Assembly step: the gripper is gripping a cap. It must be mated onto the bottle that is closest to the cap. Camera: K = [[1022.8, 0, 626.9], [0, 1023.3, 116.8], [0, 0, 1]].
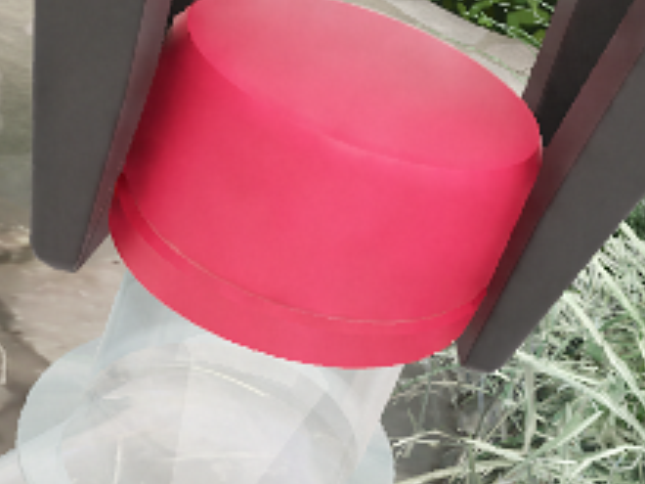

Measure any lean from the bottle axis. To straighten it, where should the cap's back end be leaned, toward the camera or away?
It should be leaned away from the camera.
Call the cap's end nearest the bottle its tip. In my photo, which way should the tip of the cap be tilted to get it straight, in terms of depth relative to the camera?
Toward the camera
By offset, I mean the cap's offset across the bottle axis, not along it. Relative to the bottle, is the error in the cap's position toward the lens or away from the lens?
Away from the lens
